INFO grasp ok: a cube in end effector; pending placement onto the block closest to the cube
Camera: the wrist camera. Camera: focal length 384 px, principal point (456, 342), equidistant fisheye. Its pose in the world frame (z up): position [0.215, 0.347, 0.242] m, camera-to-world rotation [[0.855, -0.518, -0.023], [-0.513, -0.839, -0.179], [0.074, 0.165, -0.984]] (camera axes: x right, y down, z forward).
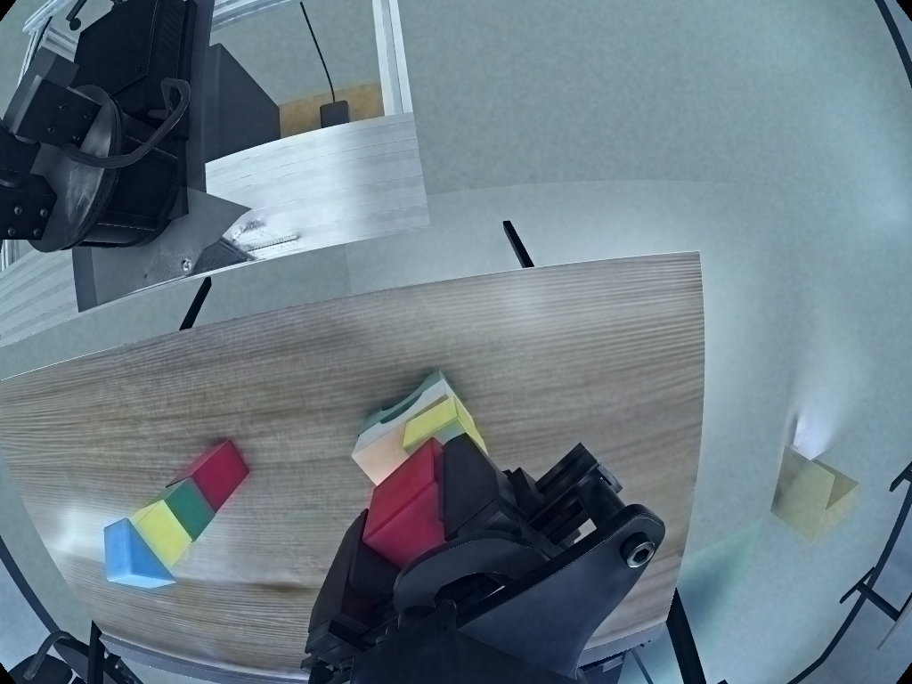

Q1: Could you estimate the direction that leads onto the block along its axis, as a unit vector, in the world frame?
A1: [0.00, 0.00, -1.00]

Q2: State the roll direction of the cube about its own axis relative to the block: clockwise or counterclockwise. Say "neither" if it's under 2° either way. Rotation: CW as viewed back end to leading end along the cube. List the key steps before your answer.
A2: Across its leading end, its midline runs from (402, 512) to (462, 460)
Matched to the block, that would run from (395, 506) to (468, 467)
So it's rolled about 14° counterclockwise
Answer: counterclockwise

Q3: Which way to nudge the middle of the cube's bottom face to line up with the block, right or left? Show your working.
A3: Leading end at (431, 487), block at (447, 458)
Gap along the axis ≈ 33.1 mm
Pushed straight on, it lands at (430, 448)
Its miss has a component of 16.7 px left
Scale that way ≈ 2.31 px/mm
Offset = 16.7 / 2.31 = 7.2 mm
Answer: right

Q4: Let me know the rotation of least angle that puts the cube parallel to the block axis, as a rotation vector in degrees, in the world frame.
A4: [0, 0, 0]

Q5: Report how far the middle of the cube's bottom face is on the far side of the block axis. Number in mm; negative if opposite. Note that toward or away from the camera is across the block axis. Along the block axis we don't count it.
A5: -5.7

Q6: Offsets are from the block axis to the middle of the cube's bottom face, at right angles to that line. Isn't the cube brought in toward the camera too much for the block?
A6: Yes

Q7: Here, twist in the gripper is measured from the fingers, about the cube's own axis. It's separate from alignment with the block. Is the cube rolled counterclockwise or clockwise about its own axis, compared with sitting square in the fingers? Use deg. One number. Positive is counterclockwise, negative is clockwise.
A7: 0

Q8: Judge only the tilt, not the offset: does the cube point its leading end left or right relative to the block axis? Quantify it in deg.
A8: 0°

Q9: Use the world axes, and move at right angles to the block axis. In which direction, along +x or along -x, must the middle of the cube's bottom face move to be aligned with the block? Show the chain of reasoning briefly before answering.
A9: Move right ≈ 7.2 mm, along [0.88, -0.47, 0.00]
Move to the far side ≈ 5.7 mm, along [-0.47, -0.88, 0.00]
x: 7.2 × 0.88 + 5.7 × -0.47 = 3.7 mm
Answer: +x
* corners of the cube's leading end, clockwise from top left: (372, 489), (432, 434), (490, 484), (430, 533)
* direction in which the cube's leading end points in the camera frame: [-0.07, -0.17, 0.98]
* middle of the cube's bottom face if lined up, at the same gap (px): (452, 499)
